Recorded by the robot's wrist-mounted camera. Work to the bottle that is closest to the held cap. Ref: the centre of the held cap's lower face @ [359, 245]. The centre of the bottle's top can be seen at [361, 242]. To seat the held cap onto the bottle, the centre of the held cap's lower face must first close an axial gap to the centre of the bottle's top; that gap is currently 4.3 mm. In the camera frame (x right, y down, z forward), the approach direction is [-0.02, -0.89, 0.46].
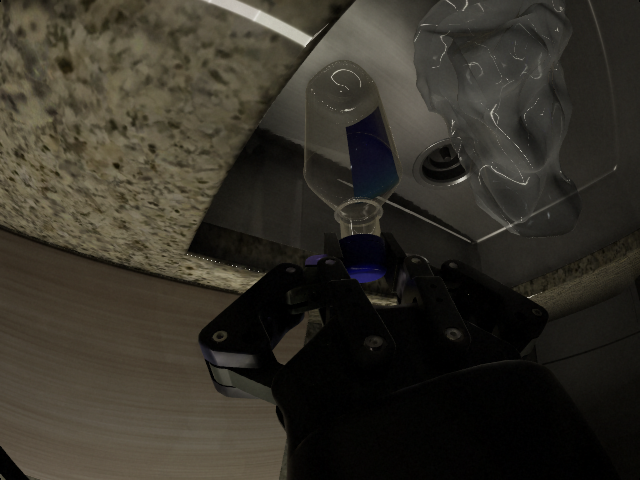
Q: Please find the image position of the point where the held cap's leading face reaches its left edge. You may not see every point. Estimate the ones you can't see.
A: [334, 247]
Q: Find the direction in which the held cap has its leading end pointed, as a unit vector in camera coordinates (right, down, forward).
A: [-0.03, -0.89, 0.45]
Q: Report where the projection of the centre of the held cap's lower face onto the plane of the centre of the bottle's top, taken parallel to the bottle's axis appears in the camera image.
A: [358, 238]
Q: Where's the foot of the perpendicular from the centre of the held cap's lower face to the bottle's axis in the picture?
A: [362, 248]
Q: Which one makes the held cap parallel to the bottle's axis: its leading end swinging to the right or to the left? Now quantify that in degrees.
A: 0°
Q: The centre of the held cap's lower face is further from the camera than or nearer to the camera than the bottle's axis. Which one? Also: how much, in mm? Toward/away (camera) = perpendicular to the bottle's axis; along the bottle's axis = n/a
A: 5 mm nearer
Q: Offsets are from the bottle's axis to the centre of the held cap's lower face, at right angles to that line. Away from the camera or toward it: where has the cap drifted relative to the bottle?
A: Toward it
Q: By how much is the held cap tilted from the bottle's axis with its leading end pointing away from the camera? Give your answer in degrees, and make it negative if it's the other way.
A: -1
